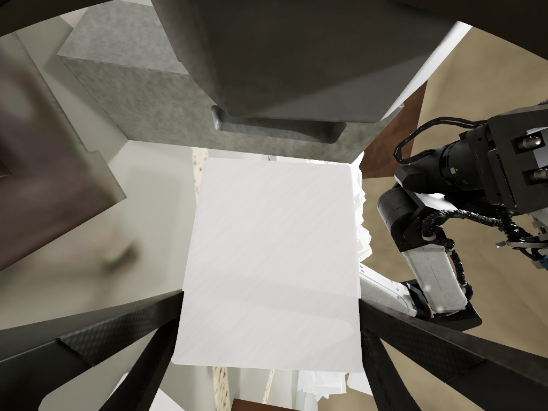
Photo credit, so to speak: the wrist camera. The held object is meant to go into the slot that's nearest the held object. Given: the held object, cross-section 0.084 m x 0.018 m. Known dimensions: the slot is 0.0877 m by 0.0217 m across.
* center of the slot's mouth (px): (279, 126)
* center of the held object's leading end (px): (278, 166)
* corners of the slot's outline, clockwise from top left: (210, 104), (348, 122), (334, 144), (215, 130)
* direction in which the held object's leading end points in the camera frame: [0.05, -0.96, 0.29]
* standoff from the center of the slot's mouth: 33 mm
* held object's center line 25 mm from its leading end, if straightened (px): (276, 205)
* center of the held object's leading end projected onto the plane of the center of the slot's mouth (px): (279, 124)
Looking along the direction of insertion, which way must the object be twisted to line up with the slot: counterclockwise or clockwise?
clockwise
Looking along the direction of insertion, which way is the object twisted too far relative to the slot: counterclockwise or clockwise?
counterclockwise
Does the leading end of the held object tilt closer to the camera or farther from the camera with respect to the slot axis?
closer
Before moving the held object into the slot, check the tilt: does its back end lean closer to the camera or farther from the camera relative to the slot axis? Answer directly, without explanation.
farther
